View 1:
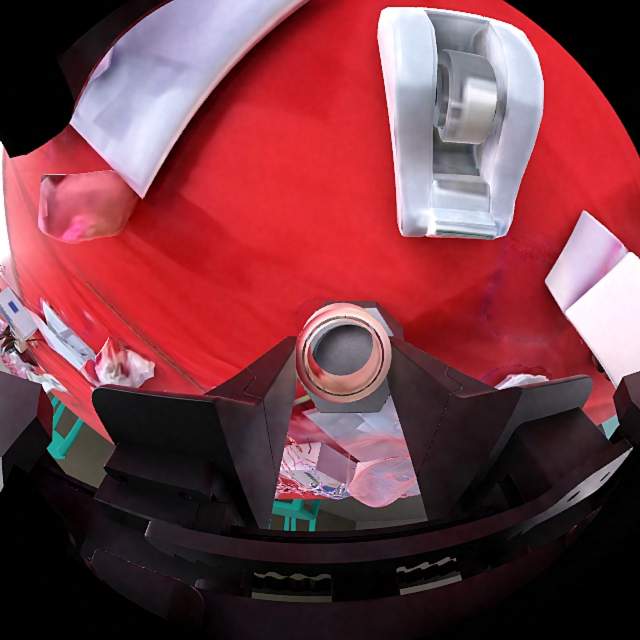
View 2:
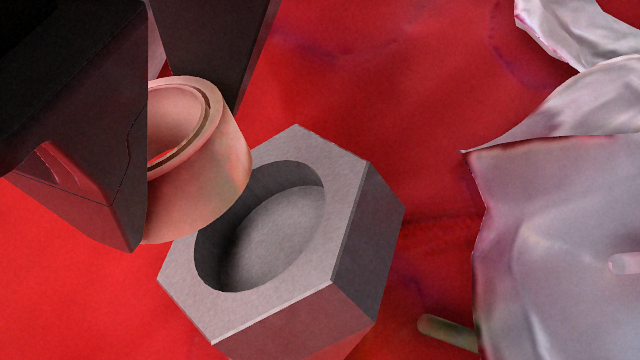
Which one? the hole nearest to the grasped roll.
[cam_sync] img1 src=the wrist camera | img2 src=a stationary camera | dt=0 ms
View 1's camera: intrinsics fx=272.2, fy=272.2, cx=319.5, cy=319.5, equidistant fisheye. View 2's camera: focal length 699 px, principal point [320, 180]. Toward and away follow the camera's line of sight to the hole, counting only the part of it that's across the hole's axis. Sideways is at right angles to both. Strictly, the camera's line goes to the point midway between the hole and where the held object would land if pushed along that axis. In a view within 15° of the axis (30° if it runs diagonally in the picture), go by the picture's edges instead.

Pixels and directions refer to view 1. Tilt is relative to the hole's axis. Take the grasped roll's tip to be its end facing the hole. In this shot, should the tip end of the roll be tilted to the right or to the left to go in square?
It should be tilted to the right.
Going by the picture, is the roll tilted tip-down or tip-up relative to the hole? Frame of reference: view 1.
tip-up
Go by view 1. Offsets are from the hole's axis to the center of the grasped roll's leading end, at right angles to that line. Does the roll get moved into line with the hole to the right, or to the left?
right
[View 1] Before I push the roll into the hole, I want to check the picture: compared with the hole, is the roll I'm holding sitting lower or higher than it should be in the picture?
higher
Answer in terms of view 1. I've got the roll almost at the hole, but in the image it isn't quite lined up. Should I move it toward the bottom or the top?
bottom
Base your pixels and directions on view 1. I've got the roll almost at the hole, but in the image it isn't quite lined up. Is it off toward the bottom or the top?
top
